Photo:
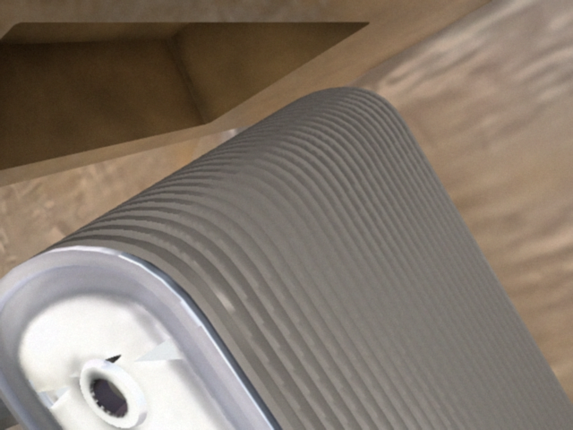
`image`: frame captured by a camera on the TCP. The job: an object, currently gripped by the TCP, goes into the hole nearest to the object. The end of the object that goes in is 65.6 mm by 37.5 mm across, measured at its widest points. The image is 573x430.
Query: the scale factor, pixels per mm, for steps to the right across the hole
7.1
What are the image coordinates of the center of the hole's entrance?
(157, 96)
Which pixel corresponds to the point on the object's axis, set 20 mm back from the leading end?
(263, 275)
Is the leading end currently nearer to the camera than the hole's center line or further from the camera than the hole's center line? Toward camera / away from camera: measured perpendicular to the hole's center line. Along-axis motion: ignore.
Further
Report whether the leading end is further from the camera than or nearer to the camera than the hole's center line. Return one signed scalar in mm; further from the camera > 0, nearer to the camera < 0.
3
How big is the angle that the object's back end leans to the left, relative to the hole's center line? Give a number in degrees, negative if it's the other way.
-8
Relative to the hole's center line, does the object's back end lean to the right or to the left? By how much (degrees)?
8° right
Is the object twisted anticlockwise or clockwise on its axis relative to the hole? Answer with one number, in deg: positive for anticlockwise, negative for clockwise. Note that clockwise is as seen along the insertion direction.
1
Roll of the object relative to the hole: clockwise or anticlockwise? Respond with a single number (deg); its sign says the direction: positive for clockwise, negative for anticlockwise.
-1
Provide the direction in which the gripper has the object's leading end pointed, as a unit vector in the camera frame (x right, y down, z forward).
[-0.53, -0.84, -0.13]
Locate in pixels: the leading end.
(190, 162)
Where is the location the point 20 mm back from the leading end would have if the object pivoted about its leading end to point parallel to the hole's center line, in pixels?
(248, 285)
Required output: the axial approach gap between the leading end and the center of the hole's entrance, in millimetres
10
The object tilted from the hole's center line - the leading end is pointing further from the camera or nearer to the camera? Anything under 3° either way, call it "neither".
Nearer
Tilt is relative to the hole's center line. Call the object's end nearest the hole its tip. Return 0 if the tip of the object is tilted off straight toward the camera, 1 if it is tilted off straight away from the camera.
0
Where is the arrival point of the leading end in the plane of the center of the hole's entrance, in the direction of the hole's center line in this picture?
(161, 99)
